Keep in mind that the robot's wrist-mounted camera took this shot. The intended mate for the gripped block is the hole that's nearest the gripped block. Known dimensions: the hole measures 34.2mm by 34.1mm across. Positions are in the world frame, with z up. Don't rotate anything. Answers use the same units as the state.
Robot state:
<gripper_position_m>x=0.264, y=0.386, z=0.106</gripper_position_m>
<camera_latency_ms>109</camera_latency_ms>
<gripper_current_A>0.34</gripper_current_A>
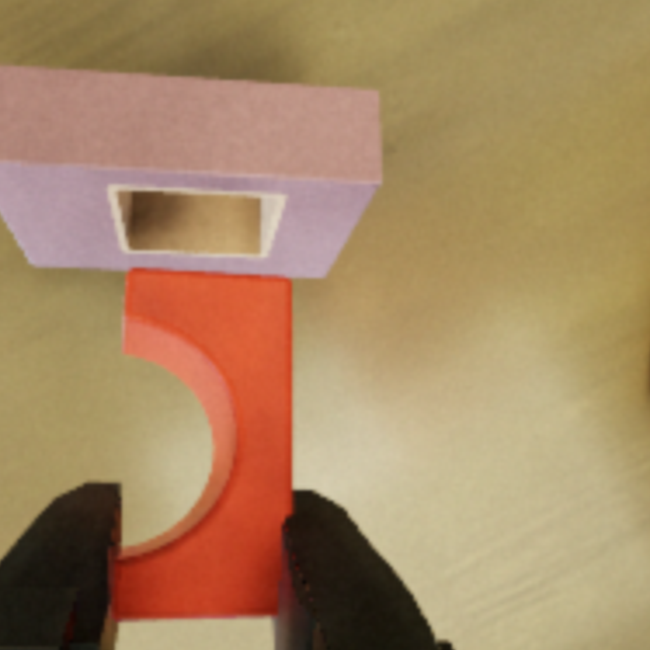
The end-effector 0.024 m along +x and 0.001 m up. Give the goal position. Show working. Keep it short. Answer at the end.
Now at x=0.264, y=0.386, z=0.106
Move by x=0.024, y=0.000, z=0.001
x: 0.264 + 0.024 = 0.288
y: 0.386 + 0.000 = 0.386
z: 0.106 + 0.001 = 0.107
Final answer: x=0.288, y=0.386, z=0.107
